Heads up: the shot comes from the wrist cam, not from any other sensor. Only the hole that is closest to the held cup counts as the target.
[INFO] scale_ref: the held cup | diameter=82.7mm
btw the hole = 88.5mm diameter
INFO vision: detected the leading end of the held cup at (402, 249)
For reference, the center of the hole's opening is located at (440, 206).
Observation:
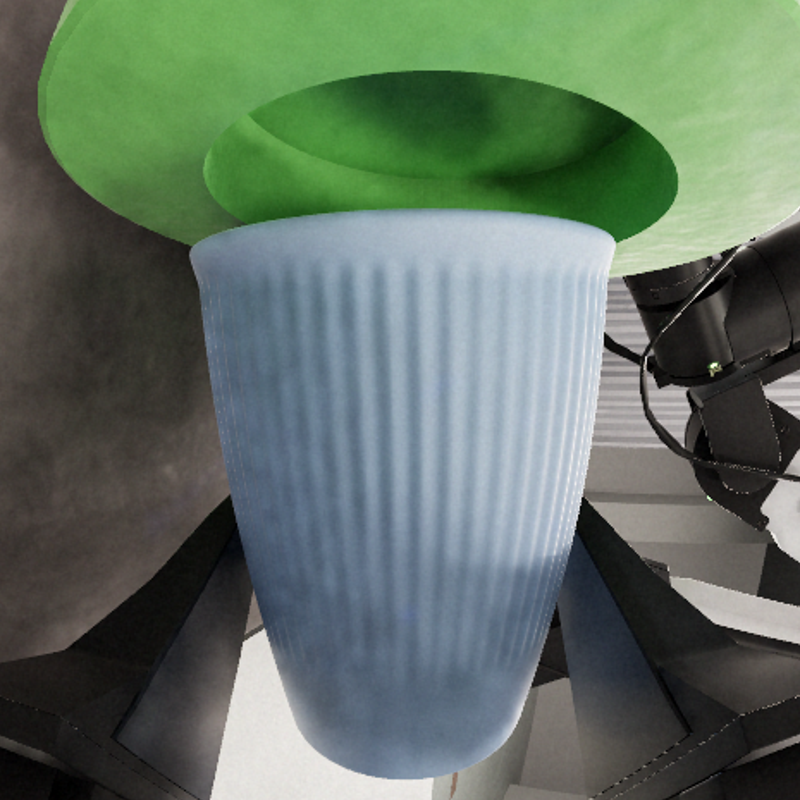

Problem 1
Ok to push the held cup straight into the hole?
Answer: Not yet. Swing the held cup's back end 3.6° to the left and 8.9° nearer to the camera, pivoting on its leading end. Shift the held cup 7.2 mm to the right and 6.5 mm nearer to the camera. Then slide it straight in.
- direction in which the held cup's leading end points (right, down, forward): [-0.02, -1.00, -0.03]
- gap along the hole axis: 7.0 mm
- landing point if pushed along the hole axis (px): (403, 216)
